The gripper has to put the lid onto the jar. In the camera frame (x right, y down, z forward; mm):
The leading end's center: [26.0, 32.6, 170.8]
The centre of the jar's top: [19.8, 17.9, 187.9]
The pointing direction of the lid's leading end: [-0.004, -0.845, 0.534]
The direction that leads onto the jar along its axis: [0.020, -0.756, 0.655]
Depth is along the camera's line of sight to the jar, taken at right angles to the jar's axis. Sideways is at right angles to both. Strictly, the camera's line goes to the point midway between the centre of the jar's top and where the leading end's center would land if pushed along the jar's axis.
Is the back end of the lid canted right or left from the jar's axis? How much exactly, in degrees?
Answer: 0°
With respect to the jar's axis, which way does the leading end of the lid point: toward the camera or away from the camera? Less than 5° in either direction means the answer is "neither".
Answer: Toward
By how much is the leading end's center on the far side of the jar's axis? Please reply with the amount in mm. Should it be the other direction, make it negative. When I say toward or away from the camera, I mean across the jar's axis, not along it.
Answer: -2.3
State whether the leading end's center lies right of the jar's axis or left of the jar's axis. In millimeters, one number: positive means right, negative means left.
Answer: 7.1
